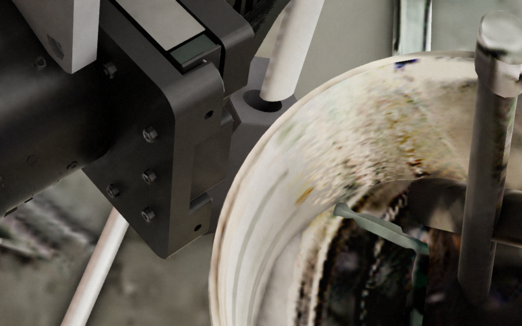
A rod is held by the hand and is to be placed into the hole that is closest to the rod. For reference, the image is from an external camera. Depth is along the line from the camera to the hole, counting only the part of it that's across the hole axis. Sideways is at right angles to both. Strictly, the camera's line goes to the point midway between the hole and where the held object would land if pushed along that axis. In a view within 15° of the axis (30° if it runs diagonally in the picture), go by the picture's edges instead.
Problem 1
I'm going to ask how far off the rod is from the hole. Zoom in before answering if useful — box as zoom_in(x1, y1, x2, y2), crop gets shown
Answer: zoom_in(150, 0, 360, 210)
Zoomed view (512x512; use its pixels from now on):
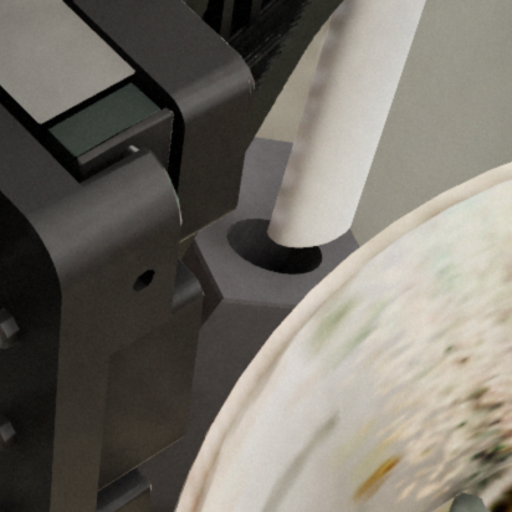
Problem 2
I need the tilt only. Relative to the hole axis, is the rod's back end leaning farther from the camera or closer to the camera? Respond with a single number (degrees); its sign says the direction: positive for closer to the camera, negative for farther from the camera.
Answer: 14
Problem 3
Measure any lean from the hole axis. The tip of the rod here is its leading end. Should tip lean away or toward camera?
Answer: toward
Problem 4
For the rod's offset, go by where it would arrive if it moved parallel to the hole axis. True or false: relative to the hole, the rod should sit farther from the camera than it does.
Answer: True
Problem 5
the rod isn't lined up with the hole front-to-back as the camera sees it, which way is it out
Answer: forward, toward the camera
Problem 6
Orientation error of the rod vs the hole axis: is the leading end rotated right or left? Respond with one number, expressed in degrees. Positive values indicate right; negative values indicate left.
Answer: 14
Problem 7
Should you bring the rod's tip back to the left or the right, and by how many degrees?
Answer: The left, 14°
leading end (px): (308, 231)
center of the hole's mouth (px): (275, 246)
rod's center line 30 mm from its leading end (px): (358, 74)
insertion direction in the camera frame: [-0.51, 0.64, 0.57]
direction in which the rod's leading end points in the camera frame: [-0.21, 0.64, 0.74]
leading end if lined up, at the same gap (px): (299, 214)
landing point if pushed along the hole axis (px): (283, 263)
